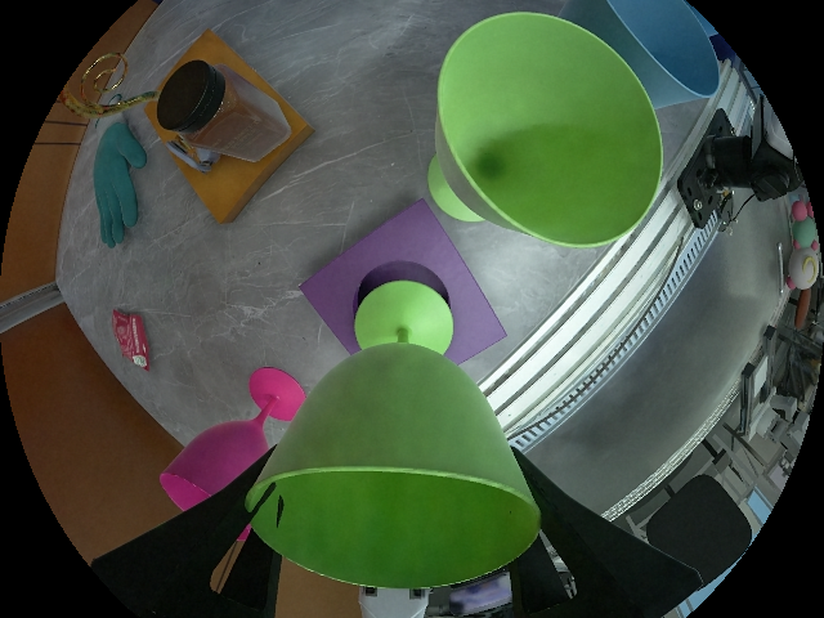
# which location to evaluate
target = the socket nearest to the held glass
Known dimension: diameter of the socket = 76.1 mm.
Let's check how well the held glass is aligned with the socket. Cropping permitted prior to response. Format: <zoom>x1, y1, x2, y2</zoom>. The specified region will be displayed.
<zoom>120, 108, 630, 618</zoom>
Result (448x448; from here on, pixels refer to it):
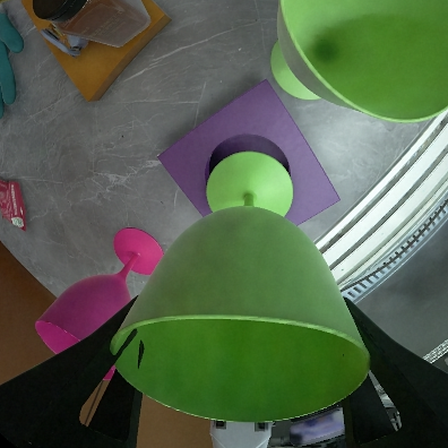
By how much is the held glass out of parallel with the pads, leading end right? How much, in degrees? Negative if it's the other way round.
1
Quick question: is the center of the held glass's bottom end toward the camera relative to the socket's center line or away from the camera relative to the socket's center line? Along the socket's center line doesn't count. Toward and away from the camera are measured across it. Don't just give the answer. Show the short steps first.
Leading end at (249, 193), socket at (247, 177)
Gap along the axis ≈ 8.3 mm
Pushed straight in, it lands at (249, 190)
Its miss has a component of 12.7 px away from the camera
Scale that way ≈ 1.06 px/mm
Offset = 12.7 / 1.06 = 12.0 mm
Answer: away
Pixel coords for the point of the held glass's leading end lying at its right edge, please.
(292, 198)
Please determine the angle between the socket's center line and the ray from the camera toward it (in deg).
19
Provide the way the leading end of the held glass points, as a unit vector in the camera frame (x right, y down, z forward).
[0.00, -0.32, 0.95]
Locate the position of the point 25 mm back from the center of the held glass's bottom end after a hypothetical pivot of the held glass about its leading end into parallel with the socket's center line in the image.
(248, 205)
